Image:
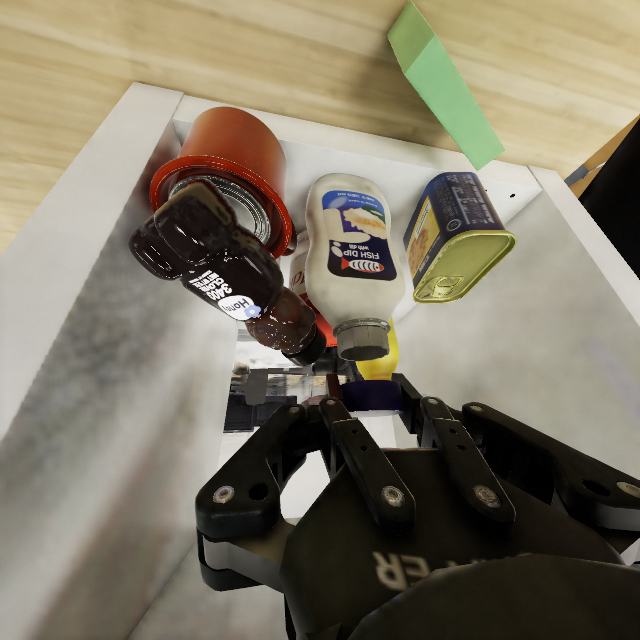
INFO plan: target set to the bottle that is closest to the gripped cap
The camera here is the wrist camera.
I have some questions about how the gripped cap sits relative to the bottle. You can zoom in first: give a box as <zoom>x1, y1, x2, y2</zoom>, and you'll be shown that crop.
<zoom>290, 320, 410, 440</zoom>
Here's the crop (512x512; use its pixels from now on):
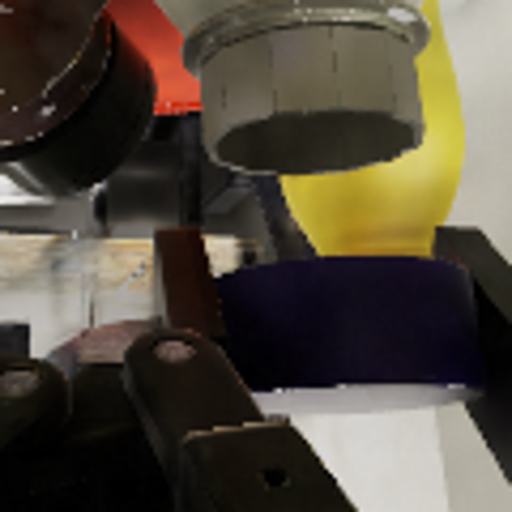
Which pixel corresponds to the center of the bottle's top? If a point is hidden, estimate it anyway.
(313, 145)
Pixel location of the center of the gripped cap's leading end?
(330, 283)
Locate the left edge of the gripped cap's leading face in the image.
(196, 289)
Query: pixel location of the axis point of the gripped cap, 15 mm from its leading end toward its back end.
(340, 388)
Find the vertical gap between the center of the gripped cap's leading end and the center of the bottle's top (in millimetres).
21.2 mm
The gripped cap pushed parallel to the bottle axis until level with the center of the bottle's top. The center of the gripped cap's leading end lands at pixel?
(316, 149)
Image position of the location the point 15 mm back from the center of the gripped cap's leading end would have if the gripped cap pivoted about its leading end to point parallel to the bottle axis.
(341, 388)
